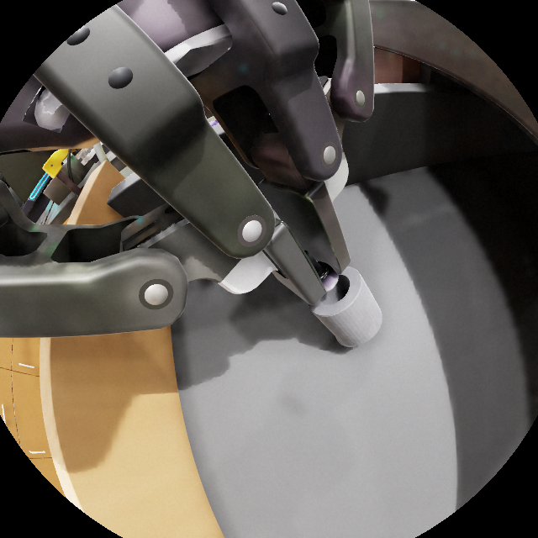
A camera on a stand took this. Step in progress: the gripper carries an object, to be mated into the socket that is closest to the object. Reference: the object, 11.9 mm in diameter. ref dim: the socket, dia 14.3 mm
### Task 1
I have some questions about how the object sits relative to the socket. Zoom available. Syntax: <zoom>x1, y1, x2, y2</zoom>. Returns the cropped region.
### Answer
<zoom>280, 230, 380, 330</zoom>
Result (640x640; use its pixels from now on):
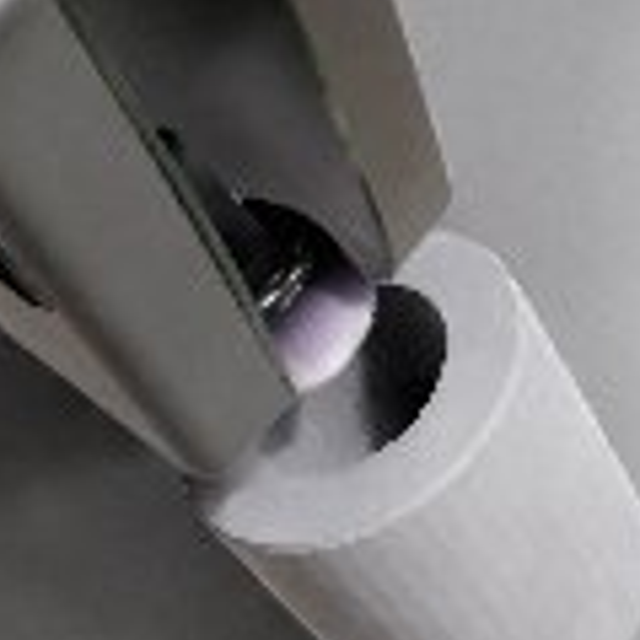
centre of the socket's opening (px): (340, 376)
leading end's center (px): (305, 339)
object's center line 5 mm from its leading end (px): (257, 287)
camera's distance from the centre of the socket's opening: 8.2 cm
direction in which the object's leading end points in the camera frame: [0.69, 0.64, 0.35]
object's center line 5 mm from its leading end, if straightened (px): (263, 286)

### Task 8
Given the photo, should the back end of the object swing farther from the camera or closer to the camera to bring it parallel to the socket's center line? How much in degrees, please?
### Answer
4.0° closer

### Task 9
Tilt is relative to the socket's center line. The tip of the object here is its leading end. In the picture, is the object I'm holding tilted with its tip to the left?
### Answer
No

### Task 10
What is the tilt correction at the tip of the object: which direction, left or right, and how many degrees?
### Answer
Left, 3.5°

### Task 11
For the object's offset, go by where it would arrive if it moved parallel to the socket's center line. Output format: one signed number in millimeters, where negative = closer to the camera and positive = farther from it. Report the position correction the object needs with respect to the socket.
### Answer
-1.8

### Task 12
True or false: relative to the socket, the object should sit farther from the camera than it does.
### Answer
False
